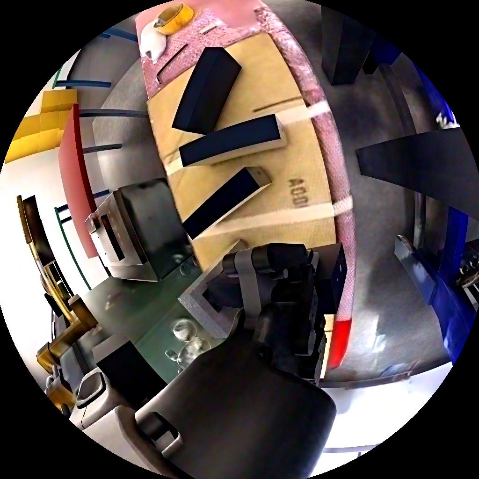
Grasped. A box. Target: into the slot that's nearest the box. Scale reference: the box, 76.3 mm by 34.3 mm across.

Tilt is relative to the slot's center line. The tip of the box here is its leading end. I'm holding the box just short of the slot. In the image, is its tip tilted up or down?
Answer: Up
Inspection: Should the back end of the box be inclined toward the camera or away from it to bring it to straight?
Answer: The back end should be inclined 8° away from the camera.
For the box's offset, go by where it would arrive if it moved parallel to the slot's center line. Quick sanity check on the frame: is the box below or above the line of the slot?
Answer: Above
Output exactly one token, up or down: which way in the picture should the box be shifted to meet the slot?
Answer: down
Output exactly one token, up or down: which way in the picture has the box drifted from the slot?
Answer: up
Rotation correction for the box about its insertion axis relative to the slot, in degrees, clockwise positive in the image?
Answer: -9
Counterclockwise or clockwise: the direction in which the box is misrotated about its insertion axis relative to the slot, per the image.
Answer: clockwise
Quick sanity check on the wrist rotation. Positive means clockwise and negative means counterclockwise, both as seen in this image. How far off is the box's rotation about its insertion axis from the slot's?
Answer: 9°
